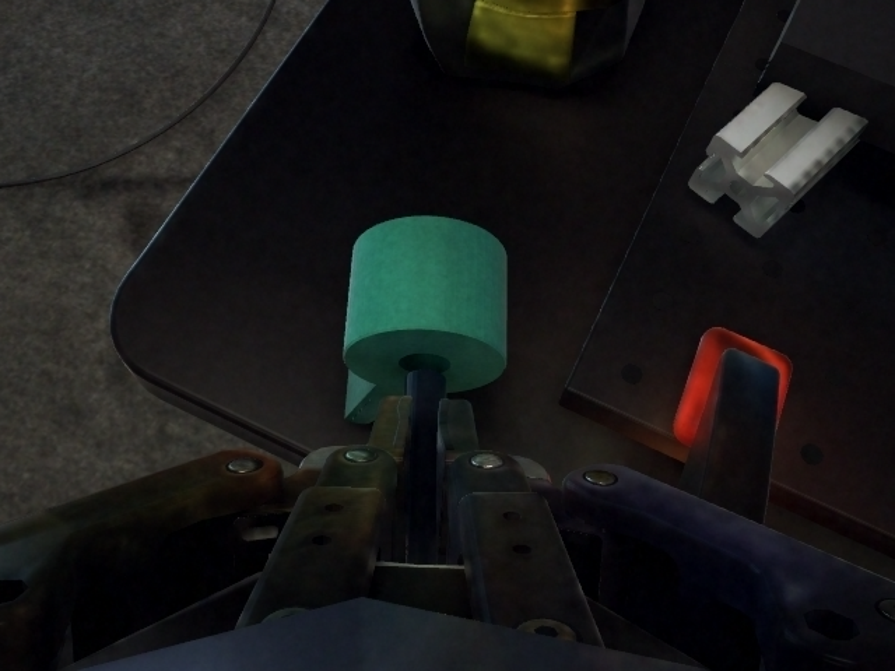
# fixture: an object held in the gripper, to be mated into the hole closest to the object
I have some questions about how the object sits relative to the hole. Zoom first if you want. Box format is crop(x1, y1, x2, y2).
crop(350, 320, 520, 490)
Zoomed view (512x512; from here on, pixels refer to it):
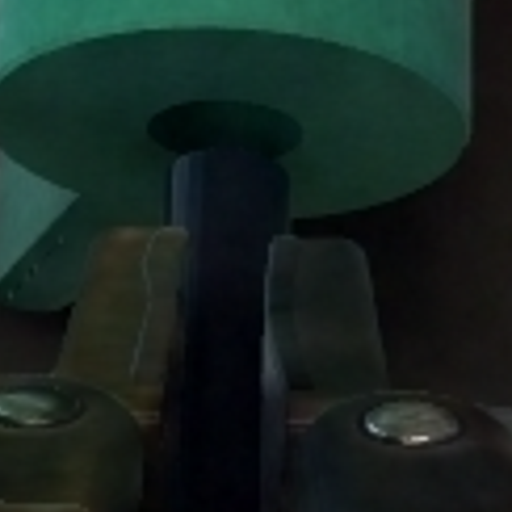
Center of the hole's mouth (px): [225, 132]
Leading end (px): [227, 175]
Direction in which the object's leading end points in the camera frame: [0.02, -0.85, 0.52]
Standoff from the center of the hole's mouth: 2.8 mm
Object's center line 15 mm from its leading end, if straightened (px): [218, 360]
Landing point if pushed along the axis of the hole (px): [229, 142]
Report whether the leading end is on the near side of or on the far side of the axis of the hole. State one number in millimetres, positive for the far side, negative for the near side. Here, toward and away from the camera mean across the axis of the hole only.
2.1
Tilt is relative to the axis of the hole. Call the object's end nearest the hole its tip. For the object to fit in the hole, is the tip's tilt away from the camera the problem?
Yes
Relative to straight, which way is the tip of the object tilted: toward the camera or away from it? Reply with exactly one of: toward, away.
away
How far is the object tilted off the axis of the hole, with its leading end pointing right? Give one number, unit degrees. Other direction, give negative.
-1
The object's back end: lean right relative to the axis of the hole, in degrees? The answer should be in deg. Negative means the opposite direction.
1
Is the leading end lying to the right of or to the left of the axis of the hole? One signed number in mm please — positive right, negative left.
0.3
